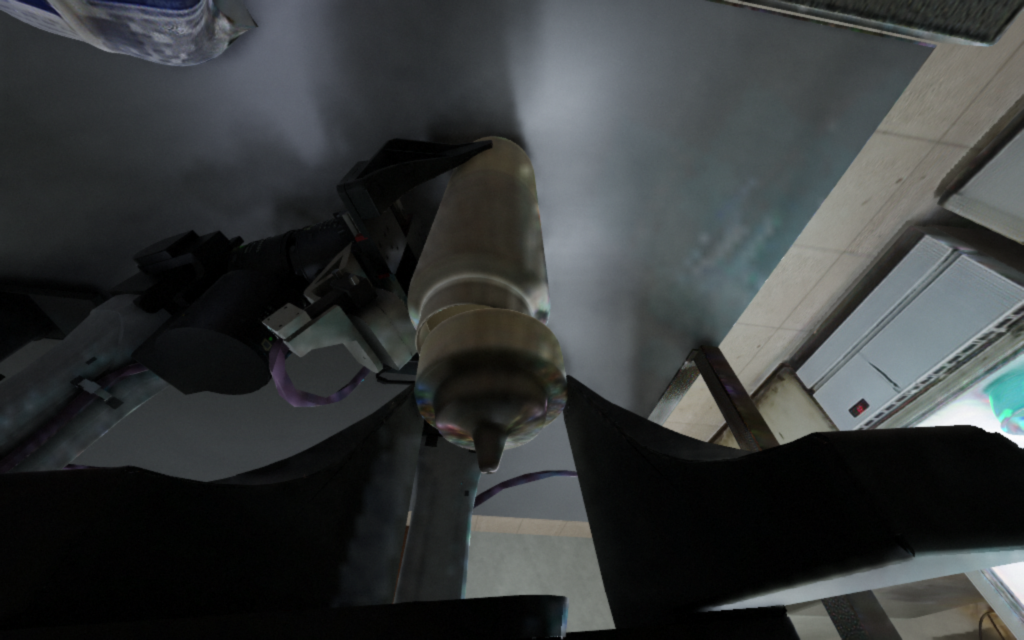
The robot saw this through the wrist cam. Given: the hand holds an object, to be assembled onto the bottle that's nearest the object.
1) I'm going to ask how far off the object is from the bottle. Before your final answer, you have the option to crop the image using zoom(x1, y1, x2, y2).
zoom(330, 180, 660, 510)
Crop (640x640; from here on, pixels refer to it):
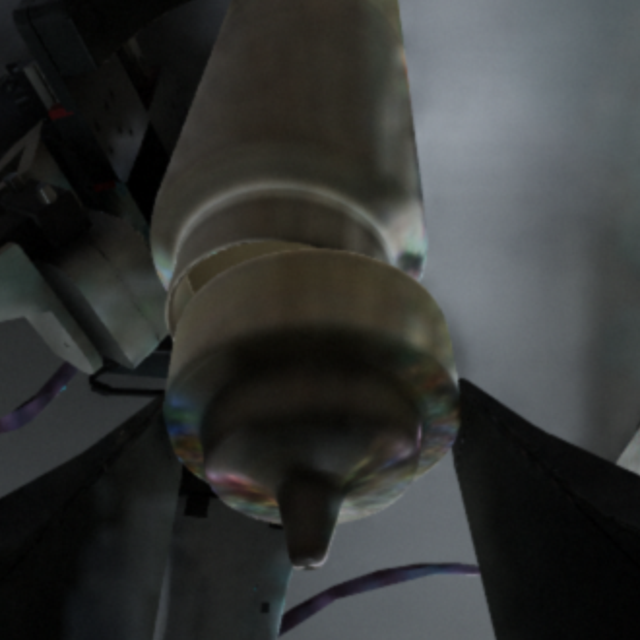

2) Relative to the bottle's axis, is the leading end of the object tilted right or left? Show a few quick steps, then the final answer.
Leading end at [313, 351]
30 mm back along its center line: [314, 473]
If it were straight, that would be at [305, 472]
The difference has a component of 9.0 px right
At about 5.42 px/mm, that's 9.0 / 5.42 = 1.7 mm
Its back end leans asin(1.7 / 30) = 3° that way, so its leading end points left
Answer: left

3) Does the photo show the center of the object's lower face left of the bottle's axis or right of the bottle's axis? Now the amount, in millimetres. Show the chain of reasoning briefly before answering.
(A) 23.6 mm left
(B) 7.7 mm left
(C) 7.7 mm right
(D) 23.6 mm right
Leading end at [313, 351], bottle at [281, 328]
Gap along the axis ≈ 9.0 mm
Pushed straight on, it lands at [315, 322]
Its miss has a component of 33.9 px right
Scale that way ≈ 4.4 px/mm
Offset = 33.9 / 4.4 = 7.7 mm
Answer: C

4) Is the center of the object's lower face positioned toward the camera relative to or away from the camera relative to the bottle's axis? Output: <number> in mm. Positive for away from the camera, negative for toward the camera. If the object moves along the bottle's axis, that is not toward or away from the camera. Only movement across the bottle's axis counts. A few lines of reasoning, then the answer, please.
Leading end at [313, 351], bottle at [281, 328]
Gap along the axis ≈ 9.0 mm
Pushed straight on, it lands at [315, 322]
Its miss has a component of 8.8 px toward the camera
Scale that way ≈ 3.09 px/mm
Offset = 8.8 / 3.09 = 2.8 mm
Answer: -2.8

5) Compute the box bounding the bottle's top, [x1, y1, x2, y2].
[164, 237, 396, 401]

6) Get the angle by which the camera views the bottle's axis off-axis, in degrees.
46 degrees

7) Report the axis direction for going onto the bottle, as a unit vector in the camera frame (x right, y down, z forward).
[0.00, -0.65, 0.76]

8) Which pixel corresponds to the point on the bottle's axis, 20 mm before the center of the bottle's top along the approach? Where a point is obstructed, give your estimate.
[272, 397]

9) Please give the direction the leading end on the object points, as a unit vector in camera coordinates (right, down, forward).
[-0.05, -0.66, 0.75]
